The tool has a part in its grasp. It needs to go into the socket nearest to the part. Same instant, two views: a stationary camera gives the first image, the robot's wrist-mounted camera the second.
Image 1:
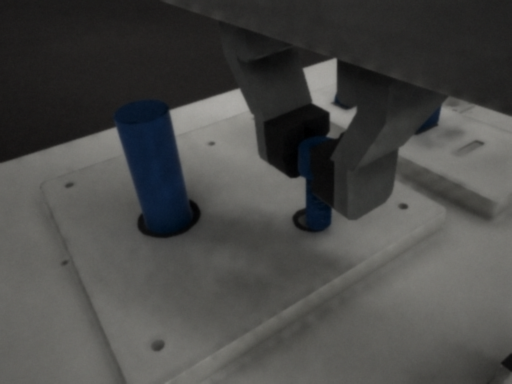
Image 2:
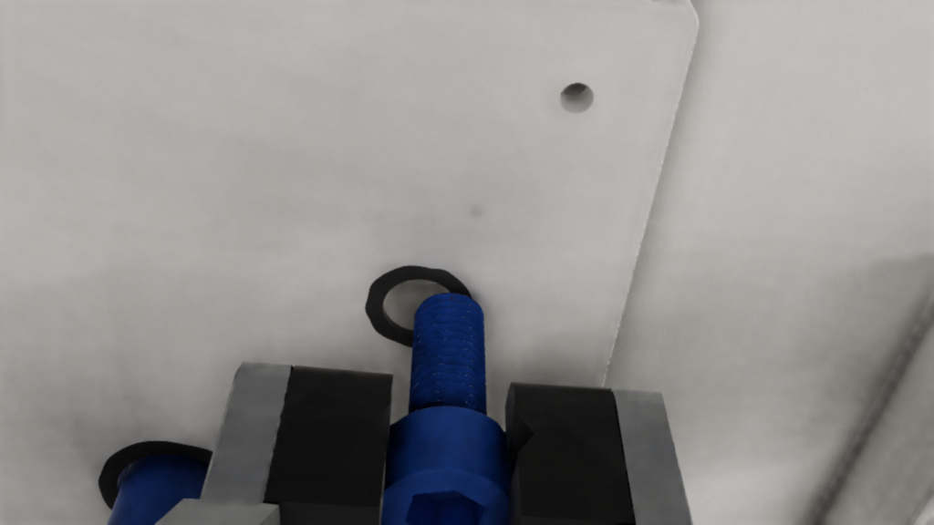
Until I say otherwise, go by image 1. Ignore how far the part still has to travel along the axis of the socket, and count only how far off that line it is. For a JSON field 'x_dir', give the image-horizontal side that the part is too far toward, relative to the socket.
right

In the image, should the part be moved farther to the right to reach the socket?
No

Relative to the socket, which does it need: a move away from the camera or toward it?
away
